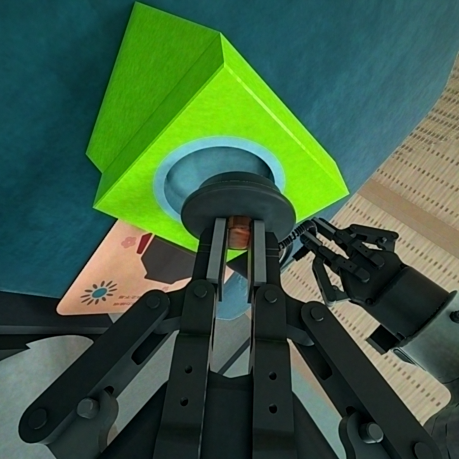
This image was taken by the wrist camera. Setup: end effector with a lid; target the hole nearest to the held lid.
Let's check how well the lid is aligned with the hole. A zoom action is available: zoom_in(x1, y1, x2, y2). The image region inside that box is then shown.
zoom_in(80, 60, 360, 340)
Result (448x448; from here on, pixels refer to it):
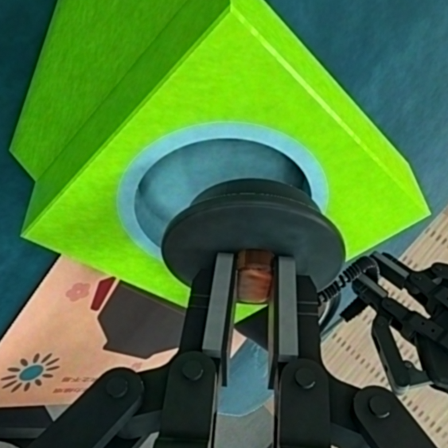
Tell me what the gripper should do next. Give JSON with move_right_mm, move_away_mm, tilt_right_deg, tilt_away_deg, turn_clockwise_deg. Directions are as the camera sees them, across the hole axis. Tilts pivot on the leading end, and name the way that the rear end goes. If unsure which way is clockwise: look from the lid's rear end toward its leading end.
{"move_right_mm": -10.2, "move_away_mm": -3.6, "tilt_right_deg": 8, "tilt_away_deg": -4, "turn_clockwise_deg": 0}
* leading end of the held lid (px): (254, 225)
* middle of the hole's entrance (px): (224, 211)
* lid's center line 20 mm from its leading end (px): (251, 273)
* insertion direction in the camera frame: [-0.07, -0.80, 0.59]
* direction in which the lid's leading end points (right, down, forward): [0.06, -0.85, 0.53]
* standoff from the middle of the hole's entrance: 5.0 mm
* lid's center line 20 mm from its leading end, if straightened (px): (259, 270)
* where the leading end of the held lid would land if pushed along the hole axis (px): (253, 215)
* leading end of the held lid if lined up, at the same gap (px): (224, 221)
